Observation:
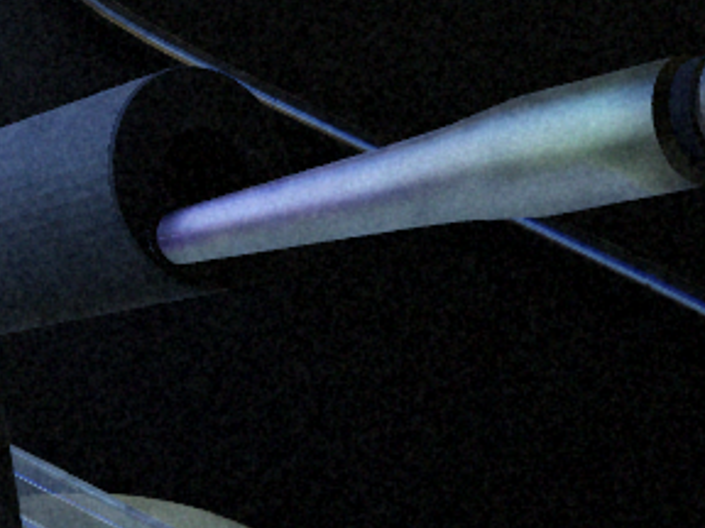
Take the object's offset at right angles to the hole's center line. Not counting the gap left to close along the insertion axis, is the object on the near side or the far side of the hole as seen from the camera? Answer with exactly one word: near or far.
near

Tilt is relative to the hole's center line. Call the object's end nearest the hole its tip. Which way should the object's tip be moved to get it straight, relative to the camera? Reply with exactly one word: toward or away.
away

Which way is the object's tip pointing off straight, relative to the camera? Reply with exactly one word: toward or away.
toward

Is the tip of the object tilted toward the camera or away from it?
toward

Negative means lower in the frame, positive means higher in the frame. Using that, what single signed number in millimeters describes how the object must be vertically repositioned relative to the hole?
+4.8 mm

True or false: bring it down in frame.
False
